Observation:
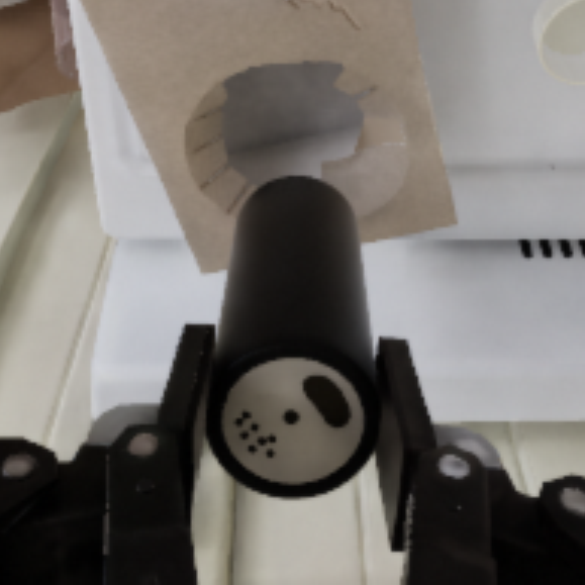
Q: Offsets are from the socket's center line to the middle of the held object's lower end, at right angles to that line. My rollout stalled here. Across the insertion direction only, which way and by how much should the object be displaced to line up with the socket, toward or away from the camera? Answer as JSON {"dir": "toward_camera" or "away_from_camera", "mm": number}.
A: {"dir": "toward_camera", "mm": 3.5}

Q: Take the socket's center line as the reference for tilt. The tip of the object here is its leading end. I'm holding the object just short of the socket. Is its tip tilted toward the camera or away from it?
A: Away from the camera.

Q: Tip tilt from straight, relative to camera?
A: 18.5° away from the camera.

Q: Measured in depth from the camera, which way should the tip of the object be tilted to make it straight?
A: Toward the camera
